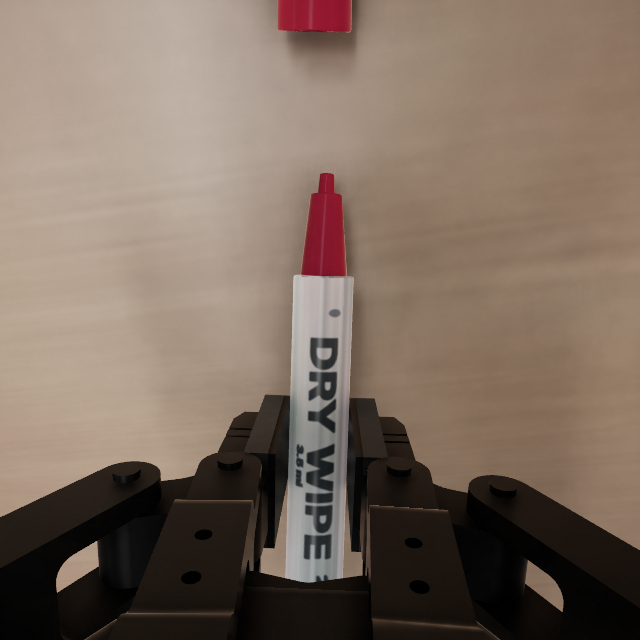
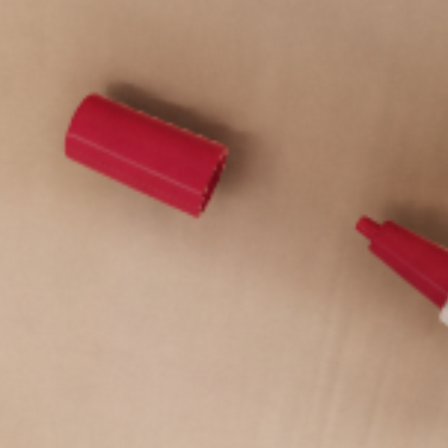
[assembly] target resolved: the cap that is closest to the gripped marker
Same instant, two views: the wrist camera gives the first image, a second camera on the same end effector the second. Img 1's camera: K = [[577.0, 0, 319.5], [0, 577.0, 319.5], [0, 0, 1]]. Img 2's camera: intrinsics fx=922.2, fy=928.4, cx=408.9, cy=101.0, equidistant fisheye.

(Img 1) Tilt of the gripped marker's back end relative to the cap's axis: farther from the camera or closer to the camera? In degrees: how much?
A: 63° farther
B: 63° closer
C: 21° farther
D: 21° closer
D
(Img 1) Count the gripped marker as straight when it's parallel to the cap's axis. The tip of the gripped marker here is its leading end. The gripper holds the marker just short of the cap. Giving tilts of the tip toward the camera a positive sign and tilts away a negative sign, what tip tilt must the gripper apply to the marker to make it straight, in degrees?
+21°
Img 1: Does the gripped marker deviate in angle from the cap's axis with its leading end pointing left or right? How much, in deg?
1° right
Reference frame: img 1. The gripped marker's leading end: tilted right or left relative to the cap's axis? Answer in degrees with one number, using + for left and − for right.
-1
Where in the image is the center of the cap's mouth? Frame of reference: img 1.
[314, 31]
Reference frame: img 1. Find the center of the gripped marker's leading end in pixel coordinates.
[326, 174]
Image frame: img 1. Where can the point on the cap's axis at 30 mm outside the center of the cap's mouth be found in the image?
[312, 167]
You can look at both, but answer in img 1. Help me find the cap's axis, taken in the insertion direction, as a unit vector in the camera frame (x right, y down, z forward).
[0.02, -0.90, -0.44]
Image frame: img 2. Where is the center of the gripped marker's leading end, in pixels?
[359, 222]
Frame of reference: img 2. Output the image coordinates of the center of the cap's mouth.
[213, 182]
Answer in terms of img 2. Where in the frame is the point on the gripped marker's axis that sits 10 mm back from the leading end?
[398, 247]
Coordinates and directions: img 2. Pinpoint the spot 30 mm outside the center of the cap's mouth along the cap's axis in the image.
[343, 236]
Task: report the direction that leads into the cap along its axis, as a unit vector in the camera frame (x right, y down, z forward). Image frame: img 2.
[-0.92, -0.38, -0.05]
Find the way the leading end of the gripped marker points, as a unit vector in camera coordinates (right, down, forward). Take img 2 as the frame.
[-0.82, -0.50, 0.28]
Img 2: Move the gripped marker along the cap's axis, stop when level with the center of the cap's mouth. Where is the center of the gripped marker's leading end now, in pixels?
[220, 164]
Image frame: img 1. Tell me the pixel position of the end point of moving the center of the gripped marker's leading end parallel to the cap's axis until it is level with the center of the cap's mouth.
[330, 31]
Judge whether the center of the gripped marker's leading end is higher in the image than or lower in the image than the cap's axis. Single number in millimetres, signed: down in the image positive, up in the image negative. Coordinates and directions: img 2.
-4.2
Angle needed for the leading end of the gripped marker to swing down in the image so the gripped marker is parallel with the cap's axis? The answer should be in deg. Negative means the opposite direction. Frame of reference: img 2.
12
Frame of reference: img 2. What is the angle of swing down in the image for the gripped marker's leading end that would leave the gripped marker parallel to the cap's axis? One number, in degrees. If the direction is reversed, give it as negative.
12
